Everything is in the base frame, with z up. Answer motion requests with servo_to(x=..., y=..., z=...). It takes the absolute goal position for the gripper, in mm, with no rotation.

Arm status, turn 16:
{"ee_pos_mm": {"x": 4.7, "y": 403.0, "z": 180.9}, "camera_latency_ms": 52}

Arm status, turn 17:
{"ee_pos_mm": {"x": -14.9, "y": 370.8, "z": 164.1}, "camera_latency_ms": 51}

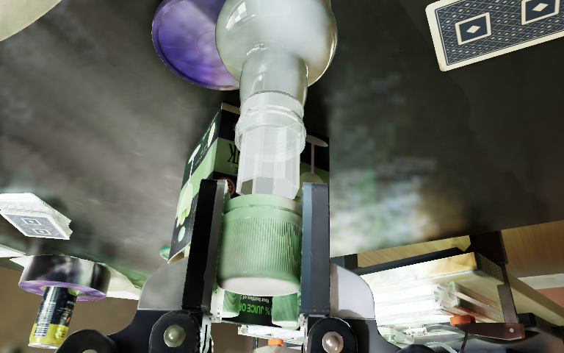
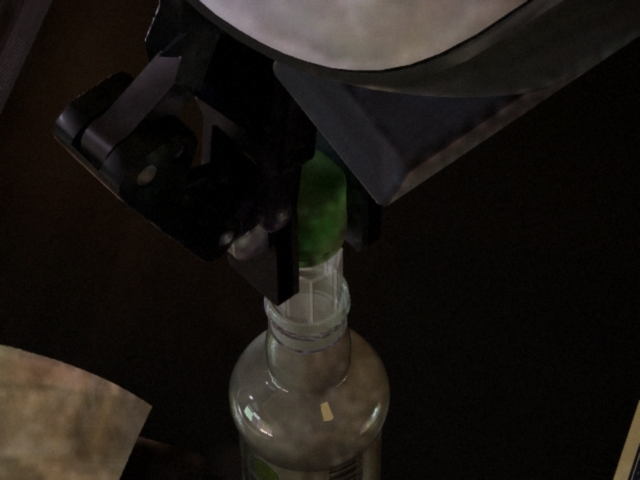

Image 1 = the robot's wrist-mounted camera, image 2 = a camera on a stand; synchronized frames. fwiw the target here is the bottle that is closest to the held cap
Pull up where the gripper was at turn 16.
{"x": 4.7, "y": 403.0, "z": 180.9}
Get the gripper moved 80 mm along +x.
servo_to(x=65.1, y=370.8, z=164.1)
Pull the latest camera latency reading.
51 ms
